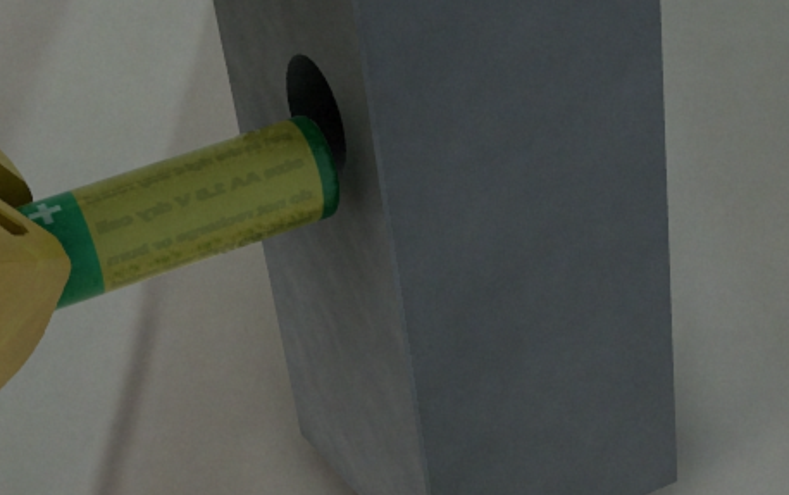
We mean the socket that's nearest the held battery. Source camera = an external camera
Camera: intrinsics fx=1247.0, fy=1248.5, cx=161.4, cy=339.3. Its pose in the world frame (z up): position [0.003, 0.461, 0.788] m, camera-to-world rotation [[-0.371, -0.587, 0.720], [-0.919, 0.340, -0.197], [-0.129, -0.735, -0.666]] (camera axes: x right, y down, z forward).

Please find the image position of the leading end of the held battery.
(322, 163)

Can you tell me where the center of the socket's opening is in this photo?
(315, 117)

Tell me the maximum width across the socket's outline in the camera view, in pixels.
130 px

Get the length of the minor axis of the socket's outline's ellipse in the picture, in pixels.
47 px

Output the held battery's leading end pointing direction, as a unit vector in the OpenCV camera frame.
[0.93, -0.33, 0.17]

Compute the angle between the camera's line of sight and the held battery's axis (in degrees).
71°

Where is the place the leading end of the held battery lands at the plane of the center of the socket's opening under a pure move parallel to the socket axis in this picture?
(336, 158)

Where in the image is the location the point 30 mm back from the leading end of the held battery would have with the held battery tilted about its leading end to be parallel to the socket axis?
(105, 239)

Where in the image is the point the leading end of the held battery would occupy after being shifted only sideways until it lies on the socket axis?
(301, 122)

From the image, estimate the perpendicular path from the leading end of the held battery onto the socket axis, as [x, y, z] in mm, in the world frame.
[5.7, 0.0, 3.1]

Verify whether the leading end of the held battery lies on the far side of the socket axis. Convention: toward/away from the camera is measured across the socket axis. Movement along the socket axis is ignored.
No

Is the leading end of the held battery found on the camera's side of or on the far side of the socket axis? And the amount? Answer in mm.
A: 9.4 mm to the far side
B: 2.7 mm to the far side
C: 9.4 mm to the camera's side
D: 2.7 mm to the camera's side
D

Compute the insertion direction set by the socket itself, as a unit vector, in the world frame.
[0.00, -1.00, 0.00]

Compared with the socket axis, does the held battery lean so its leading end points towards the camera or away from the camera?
Towards

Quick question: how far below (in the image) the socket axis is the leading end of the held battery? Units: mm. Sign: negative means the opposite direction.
5.9

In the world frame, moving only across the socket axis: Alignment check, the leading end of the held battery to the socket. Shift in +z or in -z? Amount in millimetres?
+z, 3.1 mm

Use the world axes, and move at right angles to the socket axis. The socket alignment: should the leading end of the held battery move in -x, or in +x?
+x

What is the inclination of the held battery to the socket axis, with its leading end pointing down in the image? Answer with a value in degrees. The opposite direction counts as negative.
1

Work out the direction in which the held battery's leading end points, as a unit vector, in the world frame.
[-0.03, -1.00, 0.01]

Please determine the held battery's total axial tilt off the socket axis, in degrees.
2°
